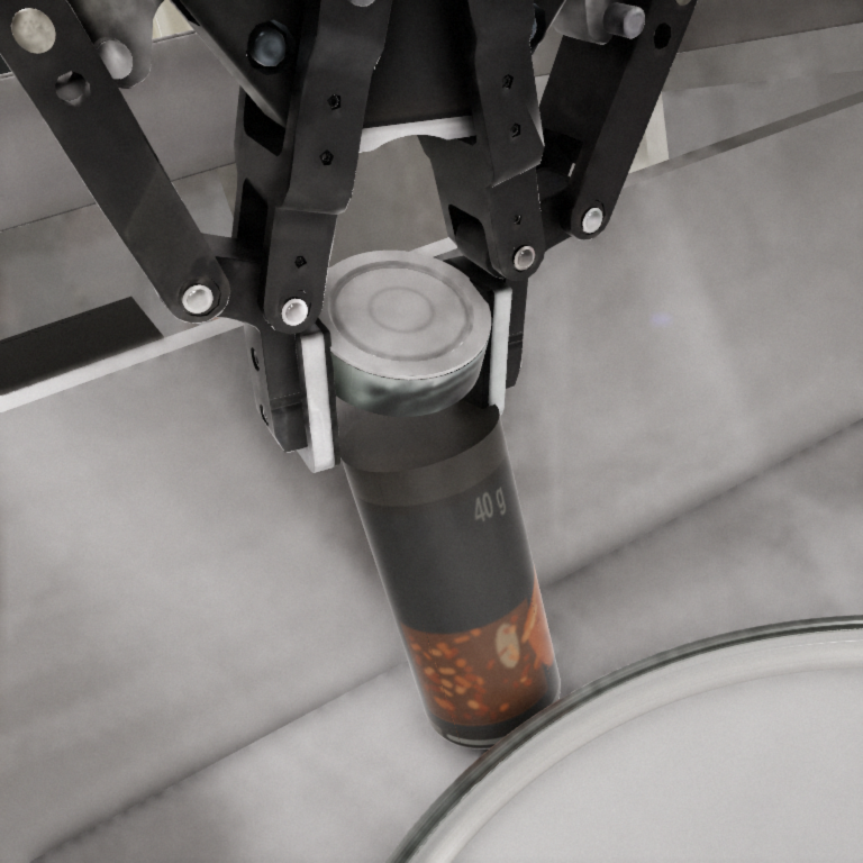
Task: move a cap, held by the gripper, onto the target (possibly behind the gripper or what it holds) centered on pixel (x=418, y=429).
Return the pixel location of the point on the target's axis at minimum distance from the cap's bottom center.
[396, 349]
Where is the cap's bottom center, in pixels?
[395, 349]
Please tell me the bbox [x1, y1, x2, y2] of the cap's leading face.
[308, 291, 481, 416]
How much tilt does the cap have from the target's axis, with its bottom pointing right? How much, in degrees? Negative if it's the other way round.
-16
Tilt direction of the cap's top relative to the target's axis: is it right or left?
right
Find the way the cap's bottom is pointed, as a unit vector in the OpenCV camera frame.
[-0.13, 0.62, 0.77]
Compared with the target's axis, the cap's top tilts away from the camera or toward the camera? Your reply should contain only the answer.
toward
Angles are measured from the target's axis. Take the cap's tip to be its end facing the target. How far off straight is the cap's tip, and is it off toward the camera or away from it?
29°, away from the camera
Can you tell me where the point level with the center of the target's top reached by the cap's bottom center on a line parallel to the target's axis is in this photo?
[418, 429]
